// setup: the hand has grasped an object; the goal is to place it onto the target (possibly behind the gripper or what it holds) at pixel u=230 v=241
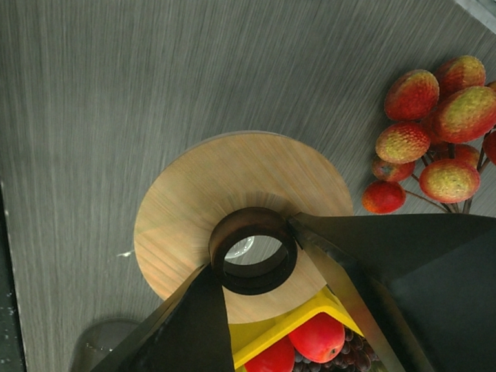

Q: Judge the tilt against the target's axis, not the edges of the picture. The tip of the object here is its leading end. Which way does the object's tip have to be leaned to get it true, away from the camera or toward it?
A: Toward

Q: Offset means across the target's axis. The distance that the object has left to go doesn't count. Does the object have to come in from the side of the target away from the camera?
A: No

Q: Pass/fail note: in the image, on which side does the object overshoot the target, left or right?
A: Right
